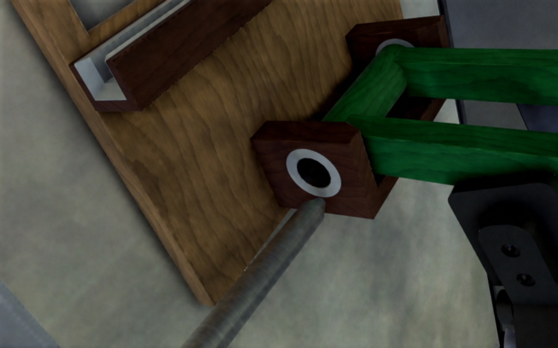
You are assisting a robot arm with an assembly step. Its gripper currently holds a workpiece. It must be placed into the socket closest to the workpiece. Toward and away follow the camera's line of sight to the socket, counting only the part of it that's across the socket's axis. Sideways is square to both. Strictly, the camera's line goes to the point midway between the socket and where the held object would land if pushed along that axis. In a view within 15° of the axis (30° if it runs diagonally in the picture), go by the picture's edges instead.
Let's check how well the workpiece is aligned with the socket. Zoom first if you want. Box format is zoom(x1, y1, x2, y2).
zoom(230, 120, 400, 290)
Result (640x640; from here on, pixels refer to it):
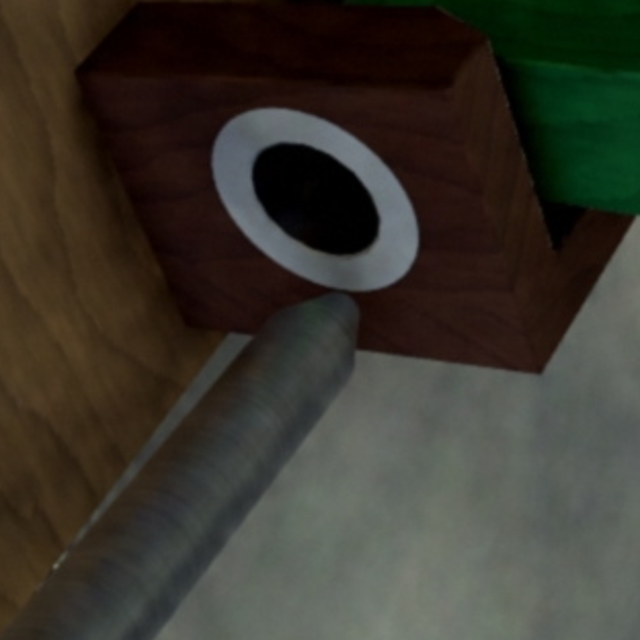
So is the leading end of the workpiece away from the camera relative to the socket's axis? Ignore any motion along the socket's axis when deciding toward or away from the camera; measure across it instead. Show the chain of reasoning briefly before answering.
Leading end at (342, 308), socket at (314, 200)
Gap along the axis ≈ 3.2 mm
Pushed straight in, it lands at (358, 285)
Its miss has a component of 43.2 px away from the camera
Scale that way ≈ 6.69 px/mm
Offset = 43.2 / 6.69 = 6.5 mm
Answer: Yes
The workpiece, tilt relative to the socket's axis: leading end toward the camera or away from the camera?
Away
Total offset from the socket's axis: 10.1 mm
